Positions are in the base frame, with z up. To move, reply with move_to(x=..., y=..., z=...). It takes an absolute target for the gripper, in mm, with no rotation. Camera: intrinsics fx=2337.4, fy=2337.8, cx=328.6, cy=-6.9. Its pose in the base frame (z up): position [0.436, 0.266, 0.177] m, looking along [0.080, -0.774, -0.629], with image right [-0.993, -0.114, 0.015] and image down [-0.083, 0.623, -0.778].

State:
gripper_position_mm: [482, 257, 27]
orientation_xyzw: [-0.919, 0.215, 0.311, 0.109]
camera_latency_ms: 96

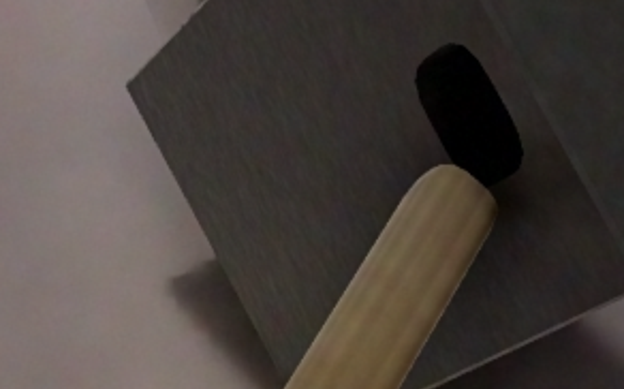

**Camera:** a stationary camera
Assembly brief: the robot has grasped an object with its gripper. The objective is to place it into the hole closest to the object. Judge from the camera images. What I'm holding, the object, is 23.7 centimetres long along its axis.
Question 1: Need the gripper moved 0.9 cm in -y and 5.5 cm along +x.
move_to(x=537, y=248, z=27)
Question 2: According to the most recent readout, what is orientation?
[-0.919, 0.215, 0.311, 0.109]
